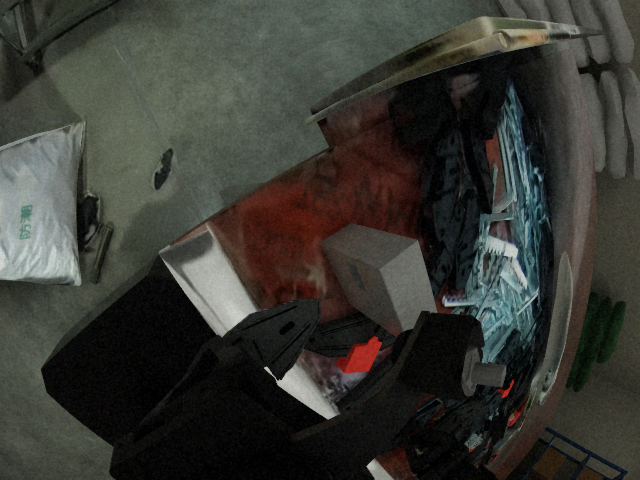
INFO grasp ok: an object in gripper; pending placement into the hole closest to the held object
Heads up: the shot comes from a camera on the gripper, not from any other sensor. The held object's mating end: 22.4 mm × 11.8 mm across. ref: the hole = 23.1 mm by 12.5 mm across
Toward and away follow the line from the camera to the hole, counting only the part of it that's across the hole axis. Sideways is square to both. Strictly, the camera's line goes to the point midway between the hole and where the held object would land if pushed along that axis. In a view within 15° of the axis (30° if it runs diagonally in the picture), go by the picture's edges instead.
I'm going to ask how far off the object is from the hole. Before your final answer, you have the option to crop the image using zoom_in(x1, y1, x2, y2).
zoom_in(170, 200, 380, 410)
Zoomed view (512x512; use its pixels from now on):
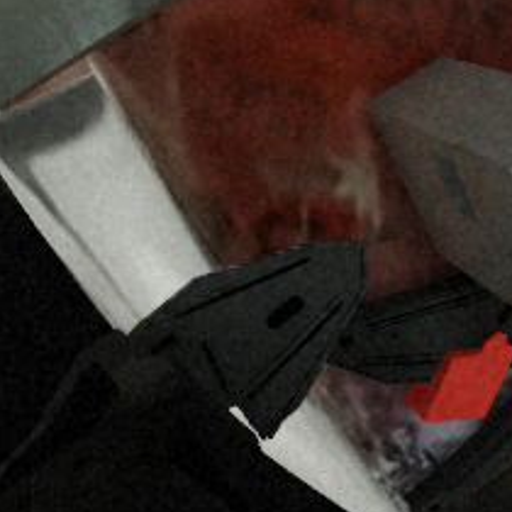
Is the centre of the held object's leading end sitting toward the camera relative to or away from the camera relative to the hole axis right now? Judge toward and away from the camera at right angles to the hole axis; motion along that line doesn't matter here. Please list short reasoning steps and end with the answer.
Leading end at (359, 245), hole at (454, 186)
Gap along the axis ≈ 31.5 mm
Pushed straight in, it lands at (447, 184)
Its miss has a component of 4.7 px away from the camera
Scale that way ≈ 1.08 px/mm
Offset = 4.7 / 1.08 = 4.4 mm
Answer: away
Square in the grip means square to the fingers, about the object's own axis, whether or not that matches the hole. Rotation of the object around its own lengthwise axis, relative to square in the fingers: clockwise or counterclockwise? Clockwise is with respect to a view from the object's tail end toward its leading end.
counterclockwise
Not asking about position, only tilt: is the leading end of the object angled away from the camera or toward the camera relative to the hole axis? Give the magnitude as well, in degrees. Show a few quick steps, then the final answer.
If it were straight, the object would be seen about 81° from end-on
It's seen about 73° from end-on
Its tail end leans 81 - 73 = 8° toward the camera, so its leading end points away from the camera
Answer: 8° away
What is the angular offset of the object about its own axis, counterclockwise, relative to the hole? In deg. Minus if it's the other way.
21
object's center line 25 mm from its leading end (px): (293, 303)
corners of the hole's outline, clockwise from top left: (429, 149), (452, 160), (479, 224), (456, 210)
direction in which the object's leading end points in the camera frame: [0.71, -0.57, 0.42]
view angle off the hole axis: 72°
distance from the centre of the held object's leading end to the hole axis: 4.8 mm
